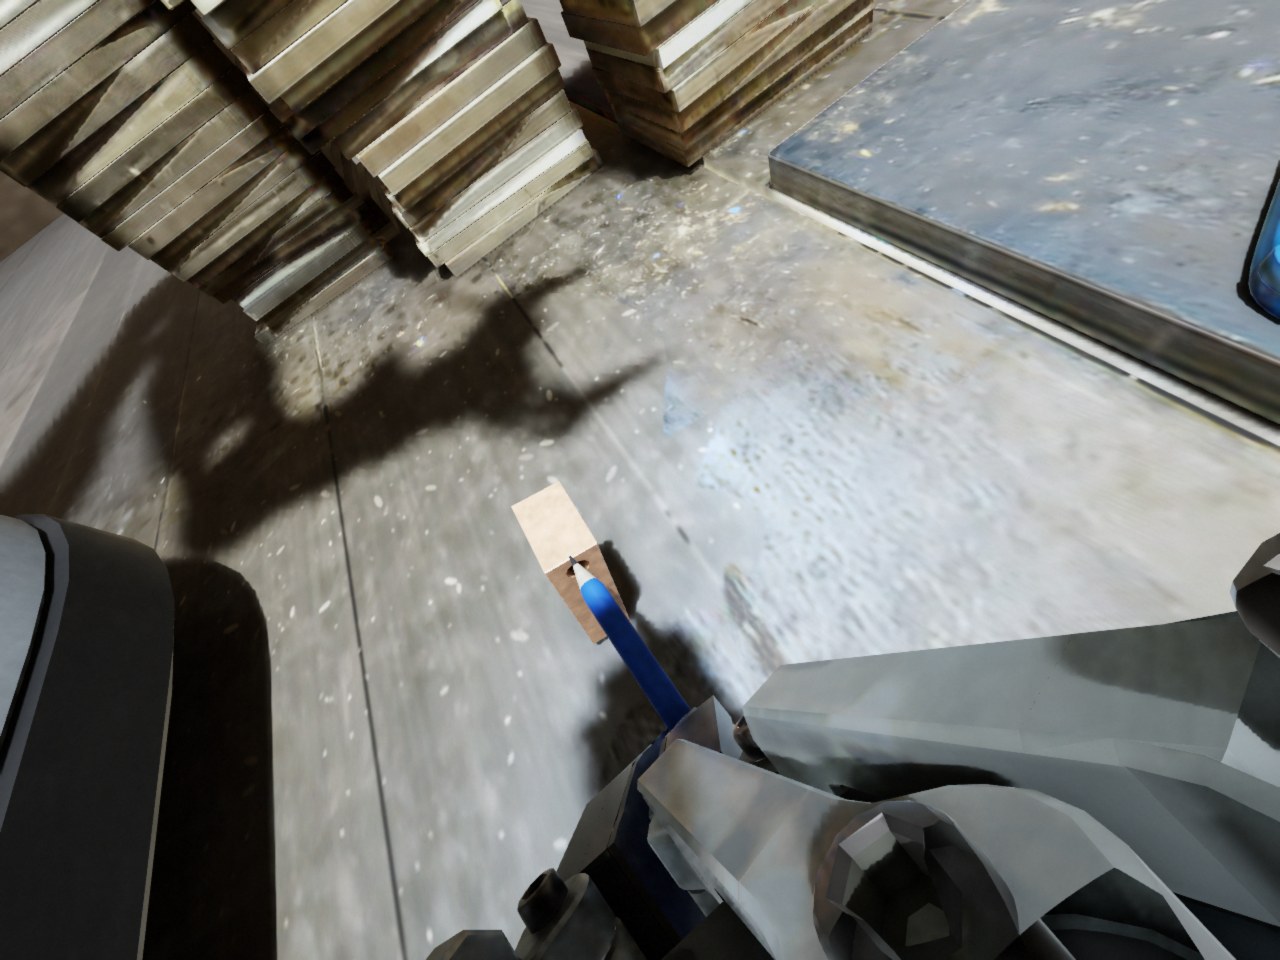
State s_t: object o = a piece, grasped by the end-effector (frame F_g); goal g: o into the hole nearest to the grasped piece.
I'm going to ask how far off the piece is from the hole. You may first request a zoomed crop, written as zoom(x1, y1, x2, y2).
zoom(520, 490, 650, 620)
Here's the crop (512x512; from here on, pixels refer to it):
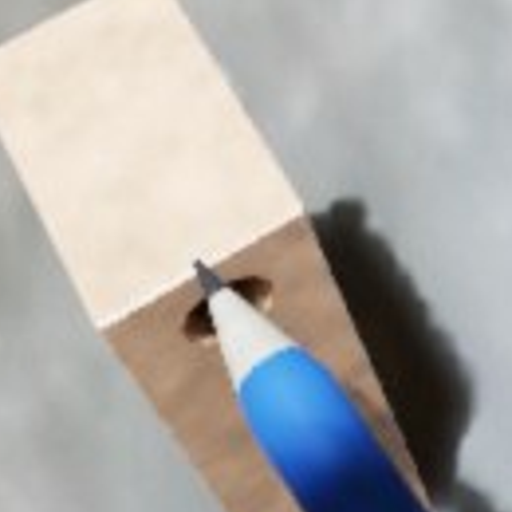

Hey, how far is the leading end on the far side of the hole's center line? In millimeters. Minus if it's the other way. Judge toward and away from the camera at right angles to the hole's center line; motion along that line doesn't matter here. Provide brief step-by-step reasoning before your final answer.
Leading end at (196, 261), hole at (229, 311)
Gap along the axis ≈ 0.1 mm
Pushed straight in, it lands at (195, 260)
Its miss has a component of 60.7 px to the near side
Scale that way ≈ 6.25 px/mm
Offset = 60.7 / 6.25 = 9.7 mm
Answer: -9.7

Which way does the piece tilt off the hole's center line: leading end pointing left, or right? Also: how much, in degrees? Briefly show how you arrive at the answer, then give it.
Leading end at (196, 261)
20 mm back along its center line: (326, 455)
If it were straight, that would be at (308, 463)
The difference has a component of 19.9 px right
At about 13.79 px/mm, that's 19.9 / 13.79 = 1.4 mm
Its rear end leans asin(1.4 / 20) = 4° that way, so its leading end points left
Answer: 4° left

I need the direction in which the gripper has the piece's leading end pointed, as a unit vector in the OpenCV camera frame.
[-0.57, -0.63, 0.53]

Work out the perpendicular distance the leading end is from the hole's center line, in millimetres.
9.7
